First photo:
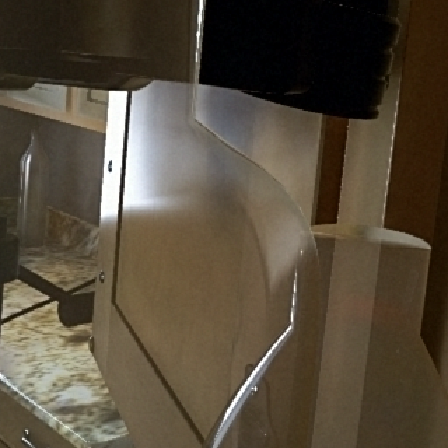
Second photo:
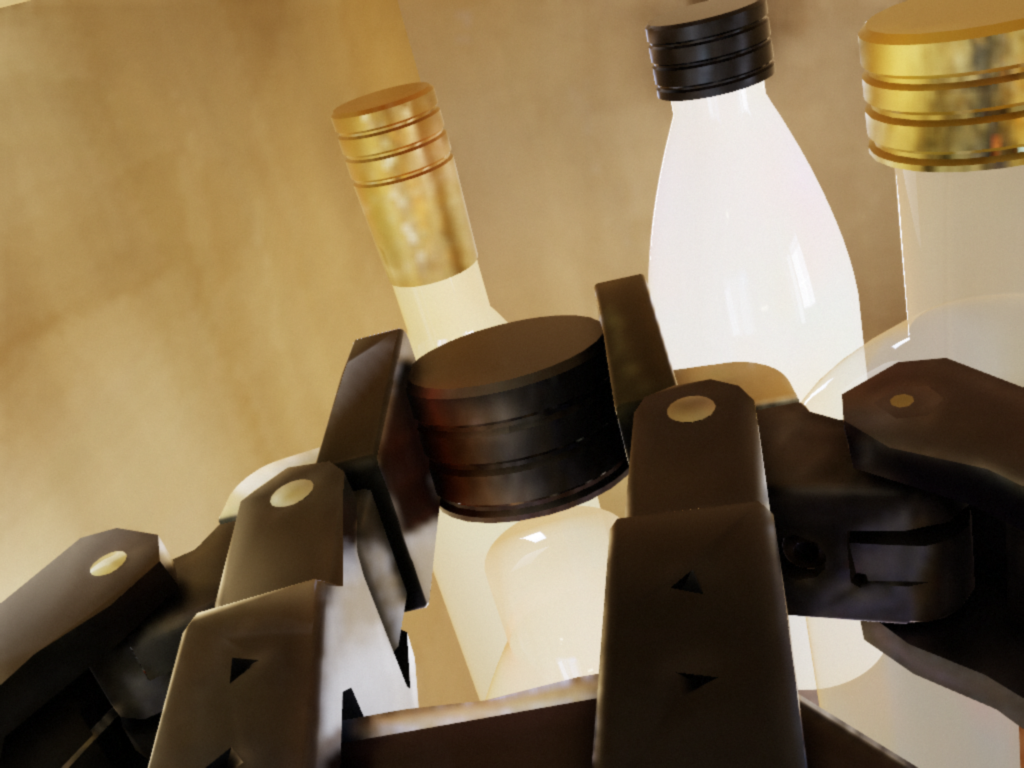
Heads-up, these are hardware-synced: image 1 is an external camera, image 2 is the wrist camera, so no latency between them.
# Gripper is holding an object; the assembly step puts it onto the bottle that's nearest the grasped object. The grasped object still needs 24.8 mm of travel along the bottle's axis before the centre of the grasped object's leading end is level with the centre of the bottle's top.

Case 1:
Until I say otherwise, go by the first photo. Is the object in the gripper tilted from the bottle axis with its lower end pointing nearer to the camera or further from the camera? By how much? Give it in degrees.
further, 4°

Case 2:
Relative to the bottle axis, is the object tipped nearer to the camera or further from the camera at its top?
nearer

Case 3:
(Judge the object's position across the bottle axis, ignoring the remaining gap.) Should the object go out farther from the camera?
No

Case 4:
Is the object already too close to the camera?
No

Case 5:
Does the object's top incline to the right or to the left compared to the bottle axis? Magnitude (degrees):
right, 7°

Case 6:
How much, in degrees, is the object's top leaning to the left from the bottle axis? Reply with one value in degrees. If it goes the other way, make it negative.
-7

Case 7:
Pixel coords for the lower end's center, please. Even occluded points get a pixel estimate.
[302, 99]

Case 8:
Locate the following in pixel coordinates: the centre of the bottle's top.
[365, 239]

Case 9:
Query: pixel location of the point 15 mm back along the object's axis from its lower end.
[320, 21]

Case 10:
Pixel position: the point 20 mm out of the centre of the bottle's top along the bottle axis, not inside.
[377, 135]

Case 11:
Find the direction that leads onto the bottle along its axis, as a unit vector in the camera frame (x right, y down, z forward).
[-0.11, 0.99, 0.13]

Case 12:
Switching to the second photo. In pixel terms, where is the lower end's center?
[535, 472]

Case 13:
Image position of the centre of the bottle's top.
[556, 550]

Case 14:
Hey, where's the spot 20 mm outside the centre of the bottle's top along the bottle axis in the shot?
[527, 450]

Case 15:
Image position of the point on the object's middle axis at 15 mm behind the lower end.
[511, 375]

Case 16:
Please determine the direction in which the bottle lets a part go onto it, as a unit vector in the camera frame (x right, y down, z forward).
[0.25, 0.87, 0.43]

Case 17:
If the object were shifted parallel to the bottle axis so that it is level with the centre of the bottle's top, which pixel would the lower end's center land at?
[574, 606]

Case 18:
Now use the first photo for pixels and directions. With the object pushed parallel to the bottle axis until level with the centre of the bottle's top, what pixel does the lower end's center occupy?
[289, 226]

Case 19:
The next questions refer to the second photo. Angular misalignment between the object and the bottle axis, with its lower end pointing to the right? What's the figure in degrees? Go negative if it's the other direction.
-1
